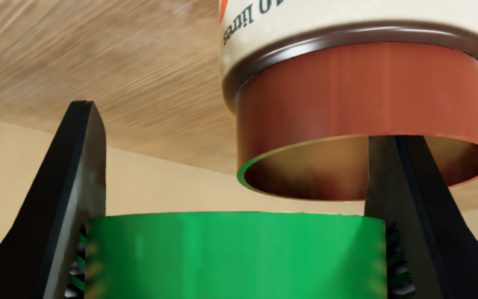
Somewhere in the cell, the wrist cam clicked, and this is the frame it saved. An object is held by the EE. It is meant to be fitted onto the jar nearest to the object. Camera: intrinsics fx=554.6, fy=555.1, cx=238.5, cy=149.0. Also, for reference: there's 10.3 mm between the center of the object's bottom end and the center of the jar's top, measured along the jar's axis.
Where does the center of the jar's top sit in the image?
[363, 174]
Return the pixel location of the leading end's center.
[236, 223]
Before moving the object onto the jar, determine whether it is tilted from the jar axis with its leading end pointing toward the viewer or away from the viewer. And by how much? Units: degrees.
6.5° toward
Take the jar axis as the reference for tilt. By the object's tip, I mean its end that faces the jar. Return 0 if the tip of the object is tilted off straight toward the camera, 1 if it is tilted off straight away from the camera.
0
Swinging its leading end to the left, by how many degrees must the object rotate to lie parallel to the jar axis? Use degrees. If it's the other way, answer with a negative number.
1.5
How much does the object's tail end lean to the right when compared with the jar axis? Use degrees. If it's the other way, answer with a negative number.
-1.5
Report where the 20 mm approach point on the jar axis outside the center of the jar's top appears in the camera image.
[371, 261]
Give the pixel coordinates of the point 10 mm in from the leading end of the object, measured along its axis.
[236, 267]
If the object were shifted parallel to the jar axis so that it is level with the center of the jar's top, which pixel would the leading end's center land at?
[235, 180]
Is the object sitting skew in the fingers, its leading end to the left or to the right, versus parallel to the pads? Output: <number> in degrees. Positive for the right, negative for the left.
0.3
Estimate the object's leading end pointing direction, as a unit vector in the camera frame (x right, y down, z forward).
[0.00, -0.98, 0.19]
